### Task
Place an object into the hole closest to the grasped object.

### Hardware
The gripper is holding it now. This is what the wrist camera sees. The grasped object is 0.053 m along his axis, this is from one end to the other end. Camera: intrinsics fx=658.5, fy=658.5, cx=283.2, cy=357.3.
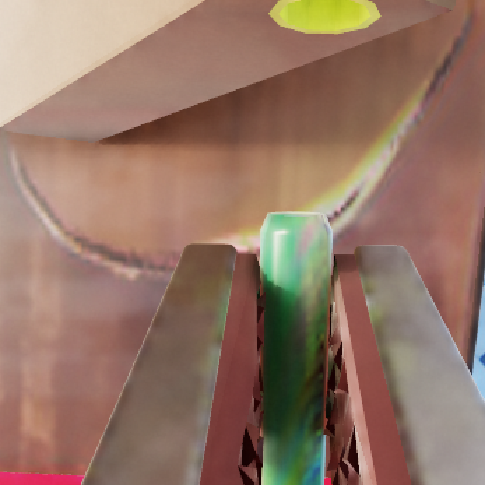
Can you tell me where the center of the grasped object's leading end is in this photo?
[296, 213]
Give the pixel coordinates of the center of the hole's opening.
[324, 15]
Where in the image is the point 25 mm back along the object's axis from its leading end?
[292, 453]
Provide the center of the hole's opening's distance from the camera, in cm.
7.0 cm
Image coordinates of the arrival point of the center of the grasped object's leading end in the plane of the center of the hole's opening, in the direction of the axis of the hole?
[302, 5]
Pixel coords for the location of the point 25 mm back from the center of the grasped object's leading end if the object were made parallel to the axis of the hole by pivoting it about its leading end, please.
[289, 466]
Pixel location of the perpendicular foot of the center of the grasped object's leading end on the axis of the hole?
[317, 216]
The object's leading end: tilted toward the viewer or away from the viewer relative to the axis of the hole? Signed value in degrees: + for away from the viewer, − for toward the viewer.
-9
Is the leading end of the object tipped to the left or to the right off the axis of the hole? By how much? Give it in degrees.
Left, 1 deg
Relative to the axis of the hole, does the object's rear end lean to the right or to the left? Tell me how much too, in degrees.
Right, 1 deg
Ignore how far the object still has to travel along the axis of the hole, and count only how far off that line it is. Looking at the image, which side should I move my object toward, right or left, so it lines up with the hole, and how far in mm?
Right, 2.1 mm
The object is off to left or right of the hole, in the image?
Left
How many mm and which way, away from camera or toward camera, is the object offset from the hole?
2.2 mm toward the camera.
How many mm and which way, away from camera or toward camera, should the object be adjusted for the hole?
2.2 mm away from the camera.
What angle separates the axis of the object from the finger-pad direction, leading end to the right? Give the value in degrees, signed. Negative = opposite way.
0
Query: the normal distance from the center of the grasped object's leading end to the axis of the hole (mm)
3.0 mm
